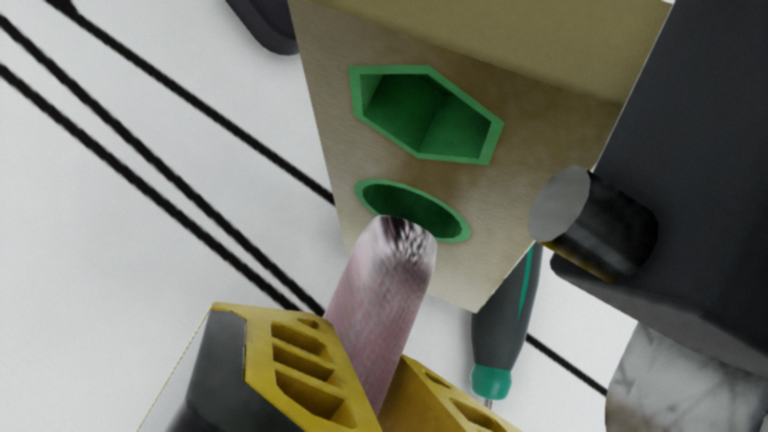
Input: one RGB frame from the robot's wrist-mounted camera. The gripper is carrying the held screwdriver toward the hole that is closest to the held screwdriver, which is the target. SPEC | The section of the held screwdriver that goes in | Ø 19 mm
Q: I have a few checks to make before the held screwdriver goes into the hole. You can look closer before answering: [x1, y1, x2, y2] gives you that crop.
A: [300, 140, 540, 380]
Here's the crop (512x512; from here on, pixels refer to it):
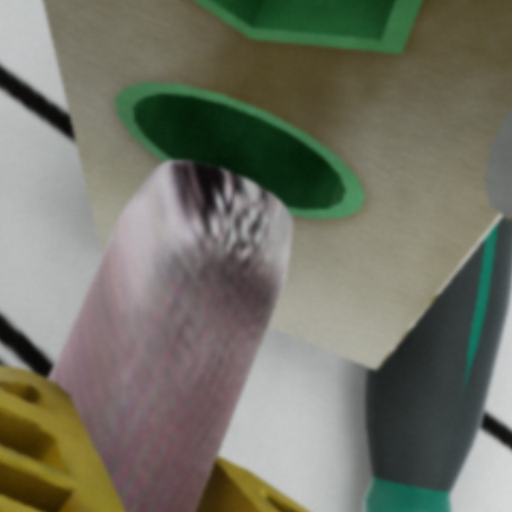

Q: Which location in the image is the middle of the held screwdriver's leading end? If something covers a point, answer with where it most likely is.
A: (229, 183)

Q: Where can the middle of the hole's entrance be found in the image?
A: (237, 154)

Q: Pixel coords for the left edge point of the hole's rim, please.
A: (132, 109)

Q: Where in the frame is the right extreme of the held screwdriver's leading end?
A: (295, 210)

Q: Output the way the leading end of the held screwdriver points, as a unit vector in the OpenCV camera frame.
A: [0.38, -0.88, 0.29]

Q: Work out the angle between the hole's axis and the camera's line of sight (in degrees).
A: 70°

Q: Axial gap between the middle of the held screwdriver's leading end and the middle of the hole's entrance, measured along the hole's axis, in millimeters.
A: 2 mm

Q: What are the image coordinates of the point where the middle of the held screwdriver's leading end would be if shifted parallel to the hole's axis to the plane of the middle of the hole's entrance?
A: (234, 170)

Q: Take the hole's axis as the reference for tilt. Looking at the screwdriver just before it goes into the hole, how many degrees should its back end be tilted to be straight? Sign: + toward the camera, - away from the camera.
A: +2°

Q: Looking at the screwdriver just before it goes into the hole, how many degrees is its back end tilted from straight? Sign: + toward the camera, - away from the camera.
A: -2°

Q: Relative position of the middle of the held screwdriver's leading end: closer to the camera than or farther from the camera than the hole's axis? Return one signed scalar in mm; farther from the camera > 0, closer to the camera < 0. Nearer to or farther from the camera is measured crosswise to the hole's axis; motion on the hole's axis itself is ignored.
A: 5

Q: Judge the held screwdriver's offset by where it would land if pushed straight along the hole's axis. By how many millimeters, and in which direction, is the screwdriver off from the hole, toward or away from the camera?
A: 5 mm away from the camera

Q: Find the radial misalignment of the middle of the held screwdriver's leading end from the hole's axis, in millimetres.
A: 5 mm
